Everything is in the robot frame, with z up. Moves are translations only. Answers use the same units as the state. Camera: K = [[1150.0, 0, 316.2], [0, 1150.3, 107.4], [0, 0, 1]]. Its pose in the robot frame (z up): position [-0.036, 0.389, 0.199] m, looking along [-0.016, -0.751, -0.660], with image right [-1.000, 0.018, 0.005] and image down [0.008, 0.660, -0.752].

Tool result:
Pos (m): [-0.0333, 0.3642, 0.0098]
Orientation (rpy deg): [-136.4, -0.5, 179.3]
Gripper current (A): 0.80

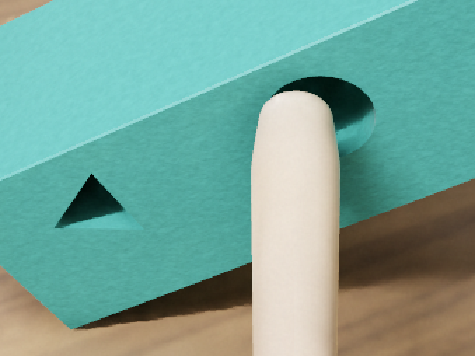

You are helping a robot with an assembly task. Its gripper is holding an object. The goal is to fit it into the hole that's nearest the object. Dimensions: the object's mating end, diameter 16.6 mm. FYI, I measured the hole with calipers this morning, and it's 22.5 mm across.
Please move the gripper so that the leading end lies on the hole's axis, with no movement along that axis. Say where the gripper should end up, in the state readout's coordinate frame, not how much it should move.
[-0.0379, 0.3642, 0.0044]

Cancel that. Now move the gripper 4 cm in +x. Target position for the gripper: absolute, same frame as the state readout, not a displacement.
[0.0067, 0.3642, 0.0098]
